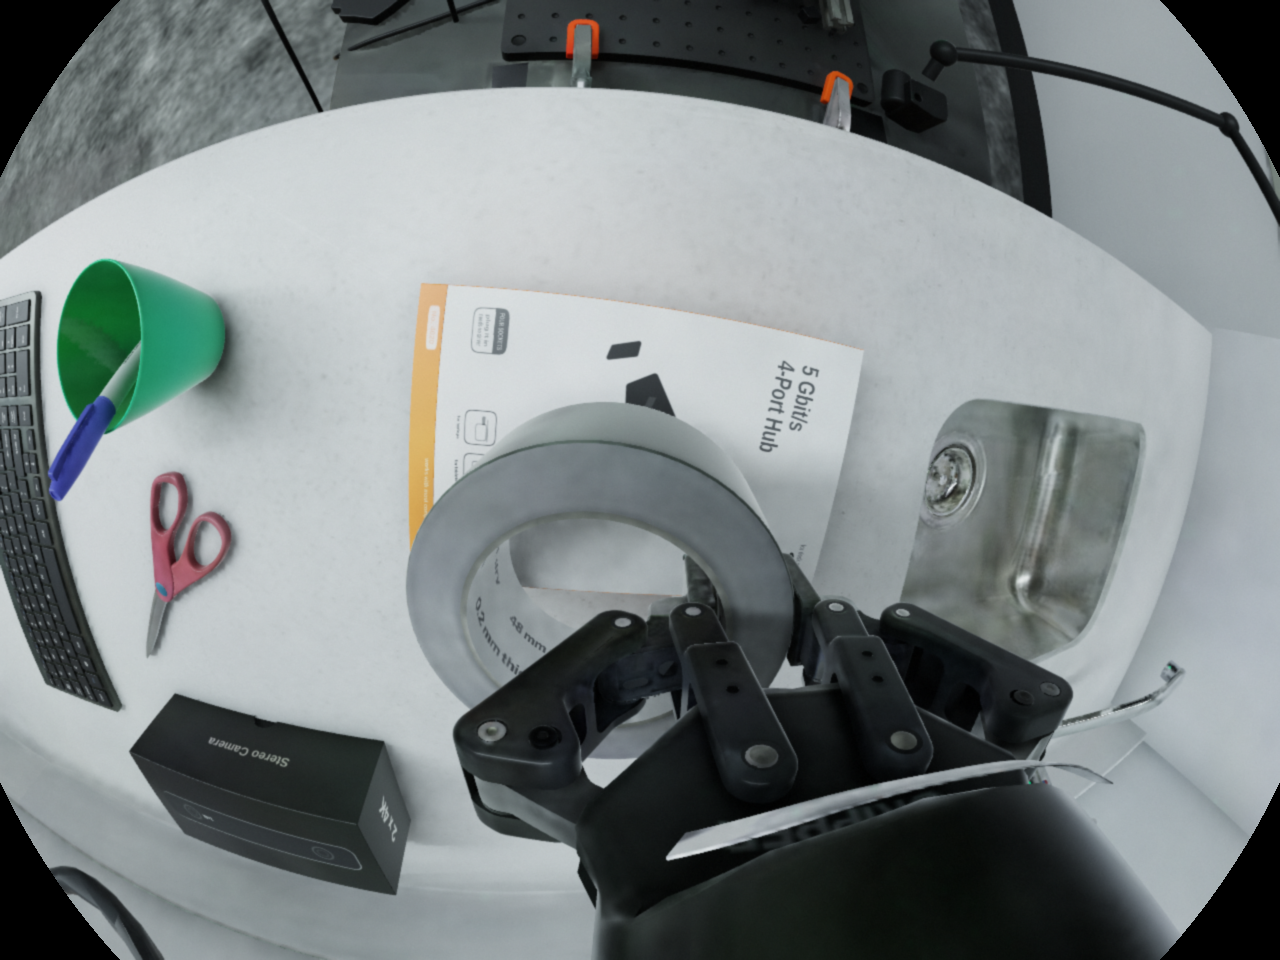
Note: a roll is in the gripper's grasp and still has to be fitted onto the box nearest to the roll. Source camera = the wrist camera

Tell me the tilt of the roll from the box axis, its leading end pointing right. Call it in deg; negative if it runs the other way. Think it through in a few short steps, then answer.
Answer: Leading end at [607, 555]
30 mm back along its center line: [599, 600]
If it were straight, that would be at [616, 595]
The difference has a component of 17.7 px left
At about 3.08 px/mm, that's 17.7 / 3.08 = 5.7 mm
Its tail end leans asin(5.7 / 30) = 11° that way, so its leading end points right
Answer: 11

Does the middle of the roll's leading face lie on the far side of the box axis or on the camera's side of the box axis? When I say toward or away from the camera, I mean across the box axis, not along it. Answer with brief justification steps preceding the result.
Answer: Leading end at [607, 555], box at [640, 459]
Gap along the axis ≈ 26.0 mm
Pushed straight on, it lands at [601, 530]
Its miss has a component of 52.0 px away from the camera
Scale that way ≈ 2.26 px/mm
Offset = 52.0 / 2.26 = 23.0 mm
Answer: Far side

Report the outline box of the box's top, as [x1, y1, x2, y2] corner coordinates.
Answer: [410, 282, 864, 597]

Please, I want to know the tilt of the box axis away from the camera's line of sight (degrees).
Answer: 17 deg

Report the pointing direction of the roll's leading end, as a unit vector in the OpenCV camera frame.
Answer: [0.03, -0.34, 0.94]

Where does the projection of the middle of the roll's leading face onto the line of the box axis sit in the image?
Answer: [651, 477]
